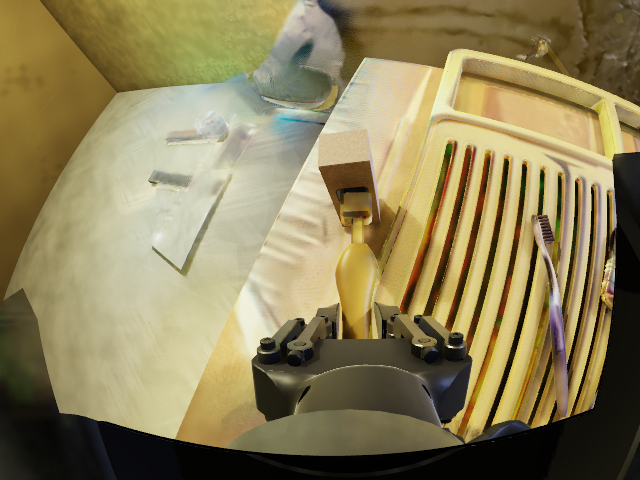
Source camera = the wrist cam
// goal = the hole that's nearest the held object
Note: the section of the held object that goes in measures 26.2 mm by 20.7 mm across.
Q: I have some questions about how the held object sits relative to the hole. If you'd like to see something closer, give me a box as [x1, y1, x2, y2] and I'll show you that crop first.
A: [290, 110, 460, 280]
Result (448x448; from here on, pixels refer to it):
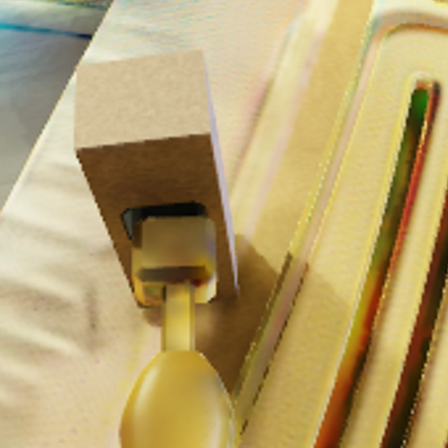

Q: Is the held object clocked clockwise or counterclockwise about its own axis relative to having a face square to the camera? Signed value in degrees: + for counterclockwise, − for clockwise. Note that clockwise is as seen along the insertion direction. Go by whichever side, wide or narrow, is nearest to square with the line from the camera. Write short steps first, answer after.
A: Across its leading end, its midline runs from (138, 230) to (209, 227)
Square to the camera, that would run from (138, 230) to (209, 227)
So it's rolled about 0°
=> 0

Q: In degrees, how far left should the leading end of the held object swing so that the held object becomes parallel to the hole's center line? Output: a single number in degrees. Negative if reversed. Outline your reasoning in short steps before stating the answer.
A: Leading end at (174, 229)
50 mm back along its center line: (179, 370)
If it were straight, that would be at (179, 372)
The difference has a component of 0.7 px right
At about 3.37 px/mm, that's 0.7 / 3.37 = 0.2 mm
Its tail end leans asin(0.2 / 50) = 0° that way
=> 0

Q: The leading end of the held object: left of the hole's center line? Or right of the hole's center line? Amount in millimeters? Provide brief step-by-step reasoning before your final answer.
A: Leading end at (174, 229), hole at (165, 223)
Gap along the axis ≈ 9.7 mm
Pushed straight in, it lands at (173, 204)
Its miss has a component of 7.9 px right
Scale that way ≈ 2.98 px/mm
Offset = 7.9 / 2.98 = 2.7 mm
=> Right, 2.7 mm

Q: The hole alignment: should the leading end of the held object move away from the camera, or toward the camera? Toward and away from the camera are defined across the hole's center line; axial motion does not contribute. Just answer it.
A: Away

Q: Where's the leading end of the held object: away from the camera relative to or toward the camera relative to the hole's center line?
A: Toward

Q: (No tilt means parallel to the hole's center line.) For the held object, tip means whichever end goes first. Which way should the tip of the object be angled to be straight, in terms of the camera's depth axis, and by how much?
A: Toward the camera, 2°

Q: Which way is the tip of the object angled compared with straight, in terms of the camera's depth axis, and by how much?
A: Away from the camera, 2°

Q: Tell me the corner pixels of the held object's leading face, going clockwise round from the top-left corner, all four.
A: (137, 215), (209, 212), (209, 242), (140, 245)

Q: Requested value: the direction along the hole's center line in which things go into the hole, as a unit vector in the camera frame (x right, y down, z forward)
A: [0.02, -0.91, 0.41]
